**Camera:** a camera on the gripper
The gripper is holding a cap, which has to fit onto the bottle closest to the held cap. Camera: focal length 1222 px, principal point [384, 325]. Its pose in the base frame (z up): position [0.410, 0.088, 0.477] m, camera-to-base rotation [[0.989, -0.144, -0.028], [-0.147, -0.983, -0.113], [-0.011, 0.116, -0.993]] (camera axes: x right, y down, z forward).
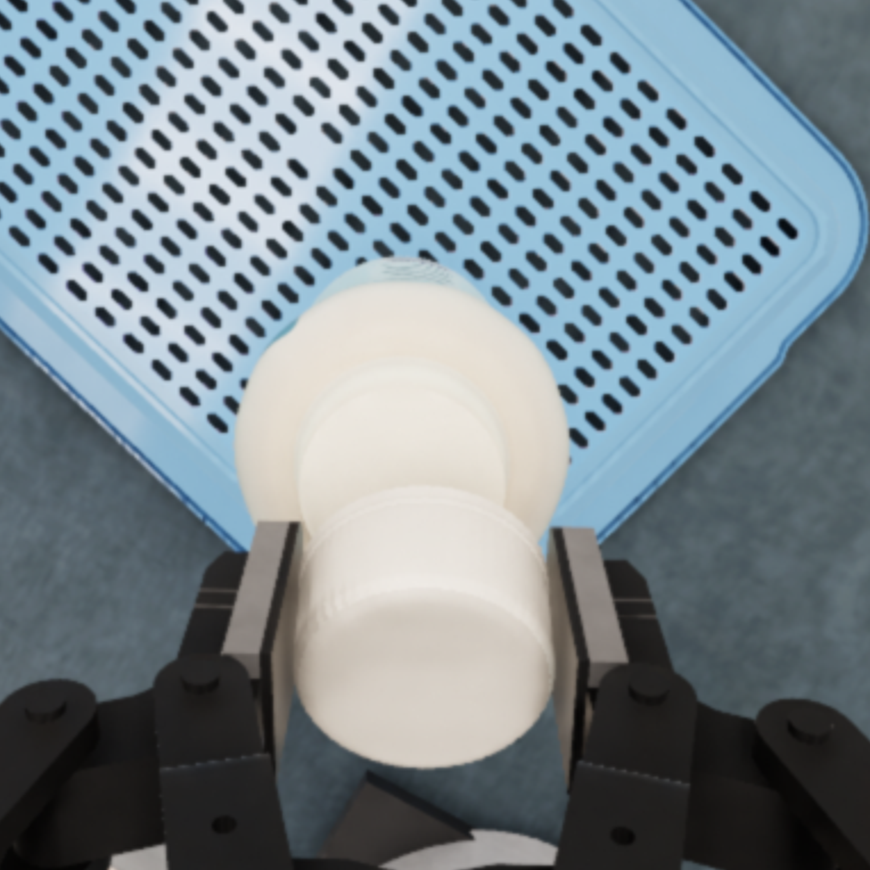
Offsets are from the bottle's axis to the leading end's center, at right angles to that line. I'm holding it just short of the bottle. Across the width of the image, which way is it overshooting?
To the right.
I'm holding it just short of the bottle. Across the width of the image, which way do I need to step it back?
To the left.
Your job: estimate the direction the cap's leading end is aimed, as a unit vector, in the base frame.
[0.07, 0.40, -0.92]
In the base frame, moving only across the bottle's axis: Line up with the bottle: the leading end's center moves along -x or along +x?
-x
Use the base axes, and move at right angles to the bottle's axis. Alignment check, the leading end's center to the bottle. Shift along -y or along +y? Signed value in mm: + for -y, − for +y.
-13.5
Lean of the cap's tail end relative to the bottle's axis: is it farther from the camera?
Yes
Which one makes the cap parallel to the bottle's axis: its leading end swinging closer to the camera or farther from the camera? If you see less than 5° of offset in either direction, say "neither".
Farther
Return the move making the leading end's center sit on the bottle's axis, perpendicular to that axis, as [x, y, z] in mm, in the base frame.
[-1.5, 13.5, 0.0]
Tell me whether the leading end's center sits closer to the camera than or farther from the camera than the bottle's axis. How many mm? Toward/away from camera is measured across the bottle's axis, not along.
Farther, 13.3 mm
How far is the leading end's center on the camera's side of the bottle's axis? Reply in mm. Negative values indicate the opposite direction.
-13.3
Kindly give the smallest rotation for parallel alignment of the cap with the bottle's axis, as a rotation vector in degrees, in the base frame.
[-23, 4, 0]
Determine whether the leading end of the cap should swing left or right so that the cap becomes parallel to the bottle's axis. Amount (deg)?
Left, 2°
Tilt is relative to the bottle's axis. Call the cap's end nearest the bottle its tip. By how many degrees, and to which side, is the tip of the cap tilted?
2° to the right
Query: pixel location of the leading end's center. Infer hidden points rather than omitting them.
[423, 584]
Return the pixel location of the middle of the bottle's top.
[401, 489]
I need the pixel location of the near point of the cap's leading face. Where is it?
[418, 484]
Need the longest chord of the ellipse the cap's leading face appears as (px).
250 px
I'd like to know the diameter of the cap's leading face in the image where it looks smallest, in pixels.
188 px
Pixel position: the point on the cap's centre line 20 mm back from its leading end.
[423, 678]
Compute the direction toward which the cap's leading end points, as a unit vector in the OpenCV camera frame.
[0.02, -0.51, 0.86]
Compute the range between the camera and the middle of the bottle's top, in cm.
20.6 cm
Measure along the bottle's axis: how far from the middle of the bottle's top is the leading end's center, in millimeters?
Can't tell exactly from nearly end-on: about 0 to 14 mm. A side view would help.
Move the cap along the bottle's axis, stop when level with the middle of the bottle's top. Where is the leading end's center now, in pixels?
[422, 565]
